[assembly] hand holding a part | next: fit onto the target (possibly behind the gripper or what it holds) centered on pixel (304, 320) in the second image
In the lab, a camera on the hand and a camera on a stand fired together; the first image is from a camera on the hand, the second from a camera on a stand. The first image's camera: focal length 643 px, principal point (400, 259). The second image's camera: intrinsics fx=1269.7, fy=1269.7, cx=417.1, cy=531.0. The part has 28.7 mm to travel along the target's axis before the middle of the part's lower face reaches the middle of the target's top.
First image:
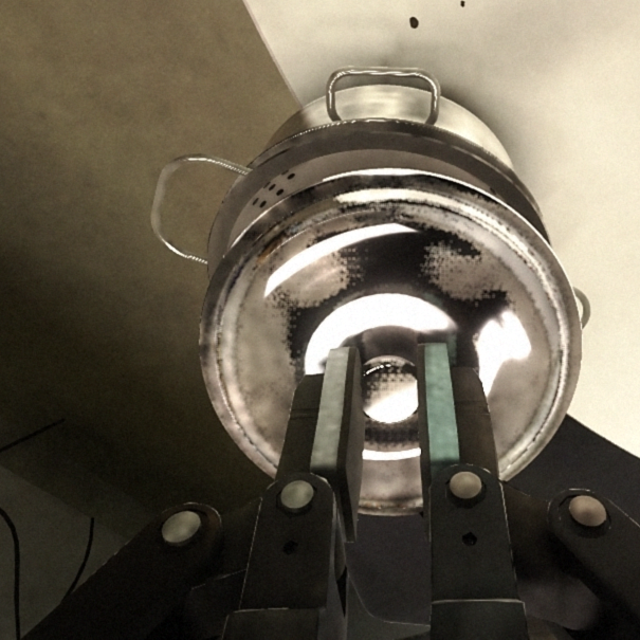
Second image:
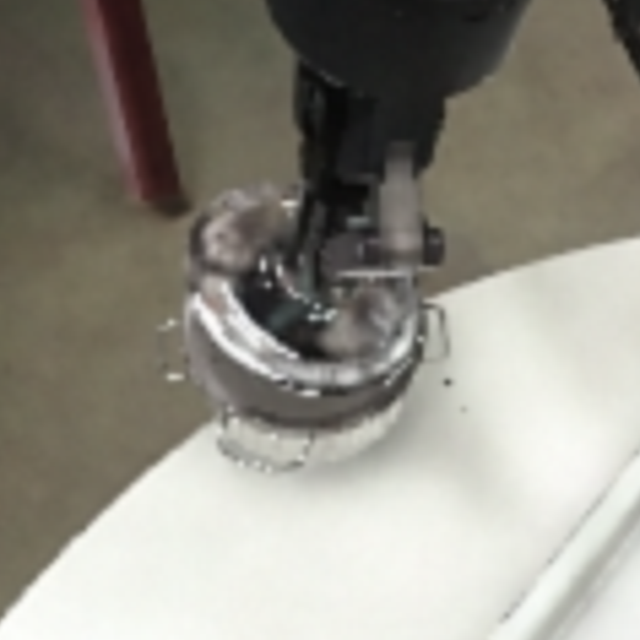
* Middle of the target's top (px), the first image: (380, 286)
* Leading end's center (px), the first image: (390, 357)
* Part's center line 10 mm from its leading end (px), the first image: (389, 376)
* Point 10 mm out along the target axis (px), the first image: (378, 310)
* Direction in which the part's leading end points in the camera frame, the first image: [0.01, -0.32, 0.95]
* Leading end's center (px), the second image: (307, 287)
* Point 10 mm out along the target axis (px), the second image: (303, 306)
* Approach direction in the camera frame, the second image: [-0.05, 0.42, 0.91]
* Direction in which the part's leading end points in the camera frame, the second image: [-0.40, 0.41, 0.82]
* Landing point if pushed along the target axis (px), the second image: (309, 328)
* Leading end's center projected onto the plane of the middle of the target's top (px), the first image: (394, 282)

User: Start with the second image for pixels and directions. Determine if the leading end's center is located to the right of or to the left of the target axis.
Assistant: Right

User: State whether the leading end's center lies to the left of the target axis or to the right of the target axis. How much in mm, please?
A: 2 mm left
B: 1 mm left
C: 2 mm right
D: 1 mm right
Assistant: C

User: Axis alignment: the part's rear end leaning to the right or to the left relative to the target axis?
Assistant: Right

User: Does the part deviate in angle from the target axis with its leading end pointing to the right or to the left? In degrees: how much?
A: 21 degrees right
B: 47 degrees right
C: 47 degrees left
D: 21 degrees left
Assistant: D

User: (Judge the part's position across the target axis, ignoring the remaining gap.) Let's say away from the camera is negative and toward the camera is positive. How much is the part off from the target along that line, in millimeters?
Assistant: +4 mm

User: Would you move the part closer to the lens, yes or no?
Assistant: No
